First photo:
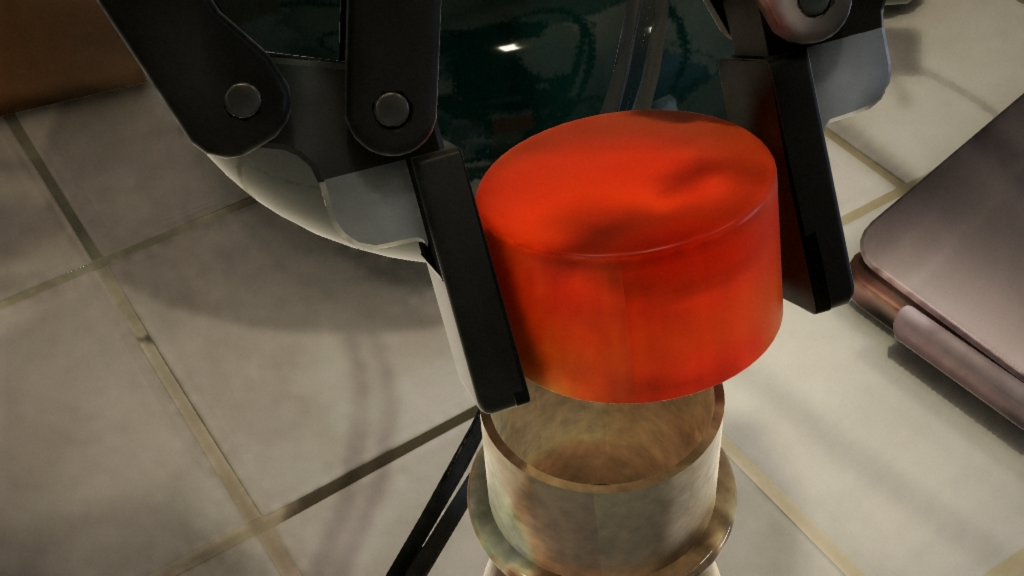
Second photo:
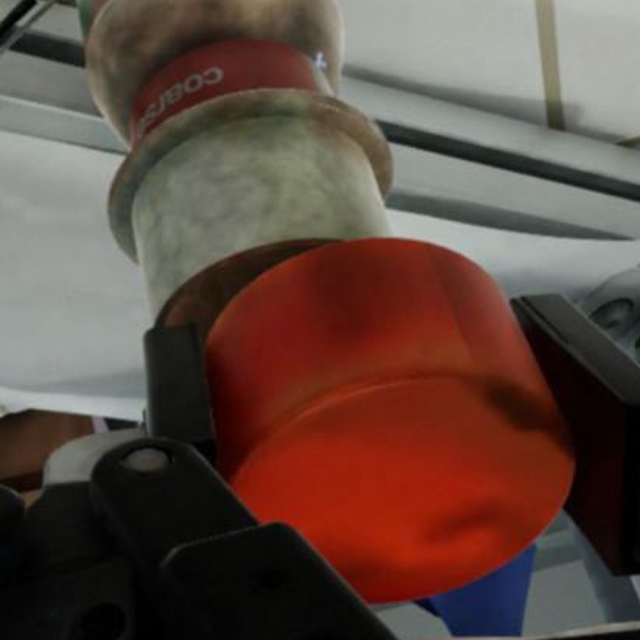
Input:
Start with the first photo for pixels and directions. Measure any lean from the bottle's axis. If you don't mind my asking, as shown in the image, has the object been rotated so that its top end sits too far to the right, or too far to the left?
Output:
Its top end sits 7° too far to the left.
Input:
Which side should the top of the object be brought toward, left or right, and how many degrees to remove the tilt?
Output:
Right, 7°
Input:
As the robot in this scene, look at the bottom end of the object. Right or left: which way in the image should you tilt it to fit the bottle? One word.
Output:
left
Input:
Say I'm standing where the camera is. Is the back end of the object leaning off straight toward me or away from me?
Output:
Away
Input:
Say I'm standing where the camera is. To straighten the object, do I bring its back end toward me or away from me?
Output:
Toward
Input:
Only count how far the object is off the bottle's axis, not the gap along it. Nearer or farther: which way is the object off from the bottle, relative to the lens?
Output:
Farther
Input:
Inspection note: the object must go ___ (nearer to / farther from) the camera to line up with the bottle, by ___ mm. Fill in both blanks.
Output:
Nearer to, 6.6 mm
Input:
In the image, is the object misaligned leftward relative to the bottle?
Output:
No
